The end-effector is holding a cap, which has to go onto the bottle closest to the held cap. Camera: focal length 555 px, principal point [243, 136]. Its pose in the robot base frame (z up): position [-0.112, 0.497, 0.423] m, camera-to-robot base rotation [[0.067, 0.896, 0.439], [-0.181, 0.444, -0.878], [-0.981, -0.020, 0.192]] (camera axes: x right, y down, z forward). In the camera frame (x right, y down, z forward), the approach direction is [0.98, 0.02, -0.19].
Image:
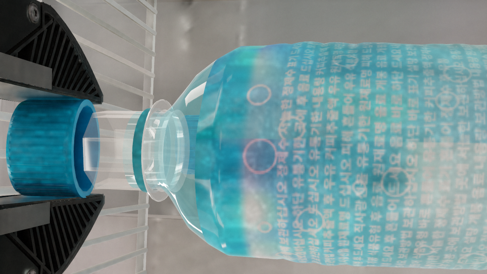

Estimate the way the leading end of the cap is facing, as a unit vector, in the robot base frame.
[0.08, -0.18, -0.98]
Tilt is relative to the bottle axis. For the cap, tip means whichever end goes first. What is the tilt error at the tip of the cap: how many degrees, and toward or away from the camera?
11° away from the camera
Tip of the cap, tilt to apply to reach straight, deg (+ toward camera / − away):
11°
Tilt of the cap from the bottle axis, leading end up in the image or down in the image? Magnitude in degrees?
Up, 1°
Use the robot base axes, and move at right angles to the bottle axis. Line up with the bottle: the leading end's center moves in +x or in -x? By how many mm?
+x, 1.7 mm
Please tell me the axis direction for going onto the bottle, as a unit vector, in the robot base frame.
[0.00, 0.00, -1.00]
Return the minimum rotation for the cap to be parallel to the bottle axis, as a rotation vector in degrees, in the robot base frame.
[10, 5, 0]
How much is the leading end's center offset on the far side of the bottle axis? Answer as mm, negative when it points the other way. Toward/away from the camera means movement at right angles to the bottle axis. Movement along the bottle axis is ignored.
-3.5
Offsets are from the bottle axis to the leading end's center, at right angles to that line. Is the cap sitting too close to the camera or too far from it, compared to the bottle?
Too close
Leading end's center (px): [87, 148]
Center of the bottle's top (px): [100, 148]
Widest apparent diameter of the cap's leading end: 99 px
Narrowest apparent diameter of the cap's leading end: 28 px
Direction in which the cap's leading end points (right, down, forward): [1.00, 0.01, 0.00]
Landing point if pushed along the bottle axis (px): [95, 148]
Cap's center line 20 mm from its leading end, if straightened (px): [30, 147]
